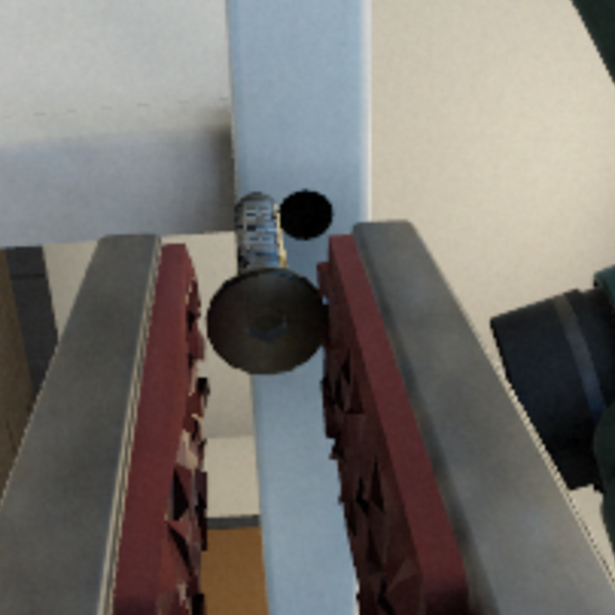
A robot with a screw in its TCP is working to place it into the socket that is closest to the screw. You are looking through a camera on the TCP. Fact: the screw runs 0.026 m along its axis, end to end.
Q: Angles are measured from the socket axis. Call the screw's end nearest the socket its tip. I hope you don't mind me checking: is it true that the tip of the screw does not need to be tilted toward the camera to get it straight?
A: No
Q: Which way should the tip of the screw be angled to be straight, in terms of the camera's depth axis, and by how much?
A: Toward the camera, 5°
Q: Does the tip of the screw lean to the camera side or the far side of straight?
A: It leans to the far side, by 5°.
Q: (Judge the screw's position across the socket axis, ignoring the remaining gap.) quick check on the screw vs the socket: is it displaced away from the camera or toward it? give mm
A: toward the camera, 2 mm
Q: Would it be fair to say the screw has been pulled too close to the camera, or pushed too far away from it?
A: pulled
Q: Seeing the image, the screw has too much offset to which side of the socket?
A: The left
